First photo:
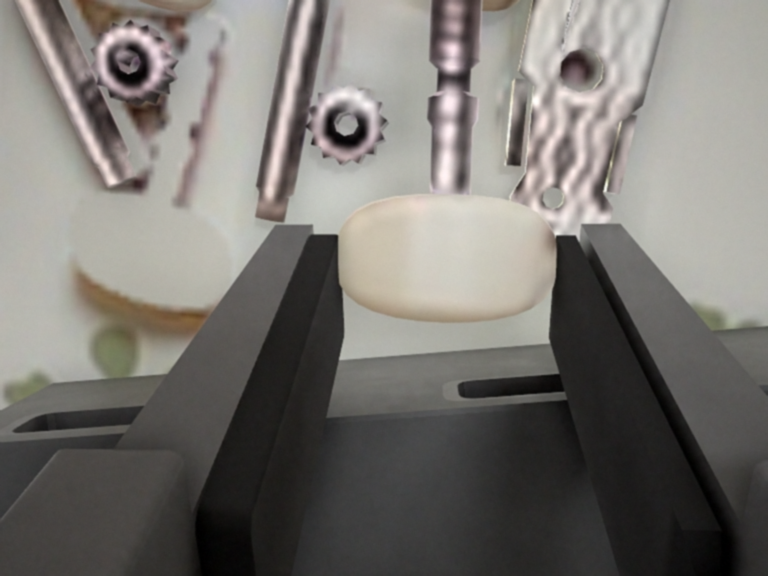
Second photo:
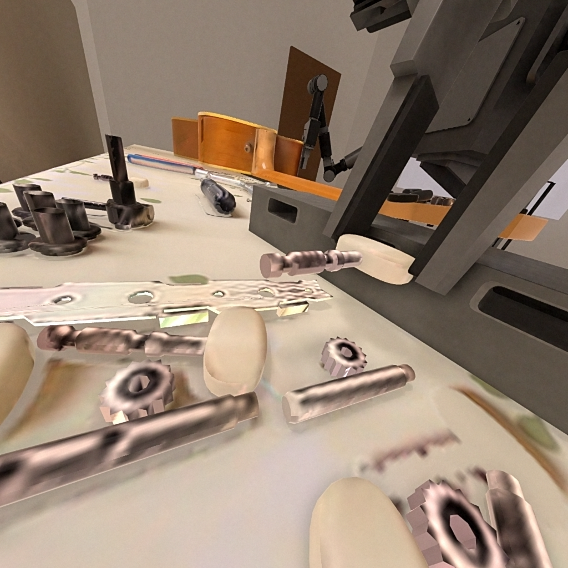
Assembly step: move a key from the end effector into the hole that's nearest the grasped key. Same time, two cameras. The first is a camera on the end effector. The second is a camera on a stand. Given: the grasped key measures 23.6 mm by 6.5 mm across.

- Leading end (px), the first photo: x=443, y=320
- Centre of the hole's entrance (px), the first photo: x=570, y=381
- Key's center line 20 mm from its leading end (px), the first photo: x=449, y=132
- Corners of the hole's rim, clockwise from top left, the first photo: x=456, y=381, x=673, y=364, x=697, y=381, x=459, y=399
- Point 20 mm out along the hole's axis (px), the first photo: x=558, y=201
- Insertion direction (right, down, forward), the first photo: [0.09, 0.99, 0.12]
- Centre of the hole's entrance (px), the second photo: x=361, y=244
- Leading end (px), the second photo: x=385, y=255
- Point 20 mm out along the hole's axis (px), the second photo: x=327, y=247
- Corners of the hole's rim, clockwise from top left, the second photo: x=339, y=223, x=397, y=246, x=387, y=267, x=333, y=242
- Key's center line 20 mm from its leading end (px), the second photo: x=341, y=259
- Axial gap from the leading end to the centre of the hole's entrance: 8.4 mm
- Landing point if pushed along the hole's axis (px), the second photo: x=397, y=253
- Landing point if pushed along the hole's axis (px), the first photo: x=450, y=395

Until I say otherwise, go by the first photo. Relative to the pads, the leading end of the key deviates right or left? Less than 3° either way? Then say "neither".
neither

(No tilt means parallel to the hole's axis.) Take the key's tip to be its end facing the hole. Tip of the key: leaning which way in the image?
Left

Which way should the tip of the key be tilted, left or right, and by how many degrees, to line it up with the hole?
Right, 6 degrees

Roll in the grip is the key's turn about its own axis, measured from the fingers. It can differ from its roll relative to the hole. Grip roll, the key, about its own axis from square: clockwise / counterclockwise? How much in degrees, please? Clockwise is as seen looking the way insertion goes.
2° counterclockwise

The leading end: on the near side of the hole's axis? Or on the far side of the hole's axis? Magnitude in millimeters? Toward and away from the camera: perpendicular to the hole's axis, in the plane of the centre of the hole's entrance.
3.2 mm to the near side

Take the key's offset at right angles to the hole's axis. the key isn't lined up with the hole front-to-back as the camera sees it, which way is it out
forward, toward the camera

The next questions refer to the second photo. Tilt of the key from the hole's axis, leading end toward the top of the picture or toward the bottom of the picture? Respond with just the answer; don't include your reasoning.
Down

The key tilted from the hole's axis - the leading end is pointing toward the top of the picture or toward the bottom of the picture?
Down
